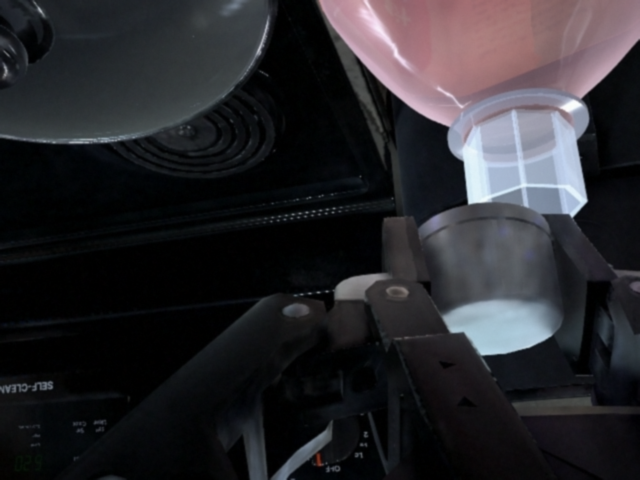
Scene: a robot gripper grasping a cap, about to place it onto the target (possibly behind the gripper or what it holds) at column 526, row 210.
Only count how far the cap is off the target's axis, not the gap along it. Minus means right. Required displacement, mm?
-11.7 mm
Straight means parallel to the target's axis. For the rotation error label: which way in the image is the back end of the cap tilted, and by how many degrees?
Right, 2°
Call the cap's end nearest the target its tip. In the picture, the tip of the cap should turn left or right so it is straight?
right
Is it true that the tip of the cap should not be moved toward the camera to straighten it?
No
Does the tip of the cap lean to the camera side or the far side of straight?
It leans to the far side, by 8°.
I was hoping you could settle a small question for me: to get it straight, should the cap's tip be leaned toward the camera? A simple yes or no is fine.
Yes
